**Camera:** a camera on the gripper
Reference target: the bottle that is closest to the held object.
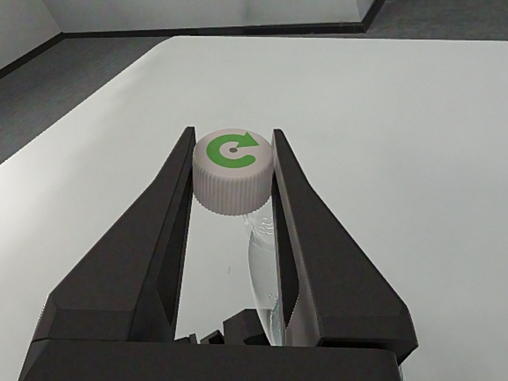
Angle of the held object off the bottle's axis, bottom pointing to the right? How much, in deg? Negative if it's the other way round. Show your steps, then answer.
Bottom at [232, 184]
10 mm back along its center line: [232, 164]
If it were straight, that would be at [223, 167]
The difference has a component of 9.7 px to the right
At about 2.63 px/mm, that's 9.7 / 2.63 = 3.7 mm
Its back end leans asin(3.7 / 10) = 22° that way, so its bottom points to the left
So: -22
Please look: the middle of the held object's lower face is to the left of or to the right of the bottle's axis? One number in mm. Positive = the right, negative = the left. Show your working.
Bottom at [232, 184], bottle at [269, 190]
Gap along the axis ≈ 13.3 mm
Pushed straight on, it lands at [243, 206]
Its miss has a component of 30.3 px to the left
Scale that way ≈ 2.43 px/mm
Offset = 30.3 / 2.43 = 12.5 mm
So: -12.5
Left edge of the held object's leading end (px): [192, 192]
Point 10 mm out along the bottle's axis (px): [262, 174]
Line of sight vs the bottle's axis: 44°
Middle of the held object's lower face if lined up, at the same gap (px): [259, 168]
